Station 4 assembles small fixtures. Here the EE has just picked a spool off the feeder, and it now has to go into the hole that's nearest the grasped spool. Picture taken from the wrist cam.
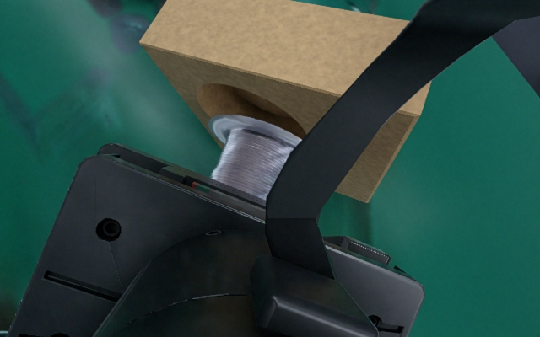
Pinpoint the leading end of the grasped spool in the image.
(263, 145)
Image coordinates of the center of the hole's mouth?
(251, 122)
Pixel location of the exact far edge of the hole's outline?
(244, 140)
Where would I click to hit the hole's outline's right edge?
(305, 148)
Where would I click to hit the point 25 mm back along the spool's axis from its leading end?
(247, 184)
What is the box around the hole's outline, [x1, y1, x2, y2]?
[196, 83, 308, 152]
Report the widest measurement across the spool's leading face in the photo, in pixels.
118 px
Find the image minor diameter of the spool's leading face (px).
40 px
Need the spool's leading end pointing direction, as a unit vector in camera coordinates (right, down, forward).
[0.34, -0.90, 0.28]
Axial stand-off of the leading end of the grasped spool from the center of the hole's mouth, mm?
6.9 mm
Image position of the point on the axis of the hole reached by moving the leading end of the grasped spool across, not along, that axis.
(246, 132)
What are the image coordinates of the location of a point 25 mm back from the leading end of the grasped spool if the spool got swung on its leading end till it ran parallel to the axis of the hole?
(245, 183)
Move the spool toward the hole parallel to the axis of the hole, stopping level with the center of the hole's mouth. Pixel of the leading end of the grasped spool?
(268, 135)
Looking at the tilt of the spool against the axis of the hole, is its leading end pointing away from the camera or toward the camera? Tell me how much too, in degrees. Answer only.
Away, 2 degrees
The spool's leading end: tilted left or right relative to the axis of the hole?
Left
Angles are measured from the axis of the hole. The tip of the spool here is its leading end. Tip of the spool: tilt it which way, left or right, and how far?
3° to the right
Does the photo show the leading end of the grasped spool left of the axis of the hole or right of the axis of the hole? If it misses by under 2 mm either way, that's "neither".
Right
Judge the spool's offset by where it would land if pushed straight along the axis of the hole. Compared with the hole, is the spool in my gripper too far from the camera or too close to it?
It's too far from the camera.
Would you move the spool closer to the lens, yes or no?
Yes
